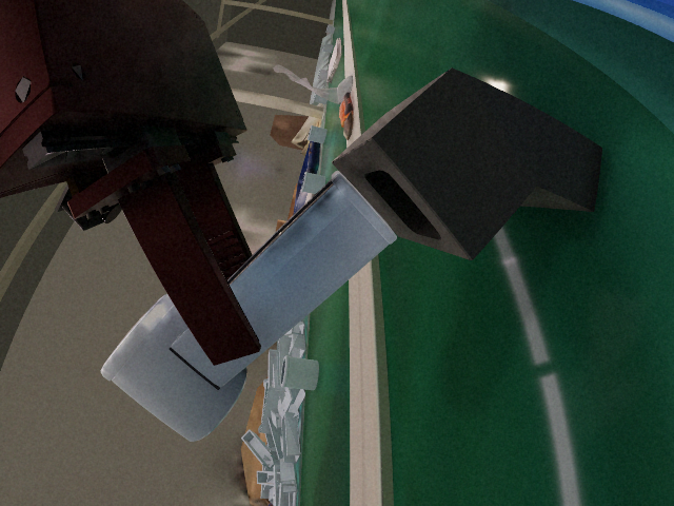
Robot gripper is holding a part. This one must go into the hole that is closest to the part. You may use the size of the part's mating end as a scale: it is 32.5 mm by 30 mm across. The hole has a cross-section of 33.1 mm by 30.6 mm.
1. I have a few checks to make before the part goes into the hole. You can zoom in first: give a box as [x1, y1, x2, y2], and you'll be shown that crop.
[200, 50, 560, 410]
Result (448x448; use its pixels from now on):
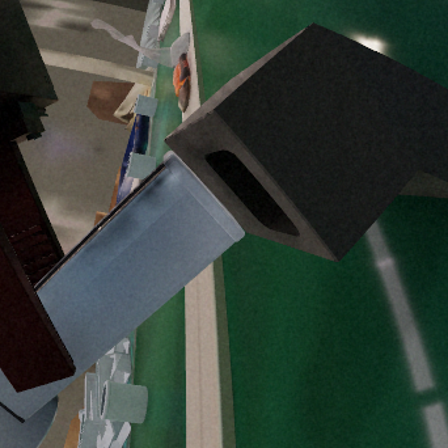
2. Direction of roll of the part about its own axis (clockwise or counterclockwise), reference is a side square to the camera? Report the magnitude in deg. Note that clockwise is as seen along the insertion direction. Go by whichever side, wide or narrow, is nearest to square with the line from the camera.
11° clockwise
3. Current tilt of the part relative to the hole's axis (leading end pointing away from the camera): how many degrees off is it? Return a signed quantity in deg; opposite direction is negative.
-12
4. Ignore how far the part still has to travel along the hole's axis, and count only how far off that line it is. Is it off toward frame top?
Yes
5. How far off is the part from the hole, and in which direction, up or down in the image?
10.1 mm up
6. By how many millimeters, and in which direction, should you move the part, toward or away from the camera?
6.7 mm toward the camera
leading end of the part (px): (207, 188)
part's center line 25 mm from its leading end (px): (149, 241)
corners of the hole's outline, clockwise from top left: (200, 155), (229, 148), (305, 239), (264, 227)
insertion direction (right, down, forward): [0.72, -0.70, 0.02]
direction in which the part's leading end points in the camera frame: [0.73, -0.66, -0.19]
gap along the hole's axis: 7.2 mm
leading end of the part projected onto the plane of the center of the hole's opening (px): (223, 173)
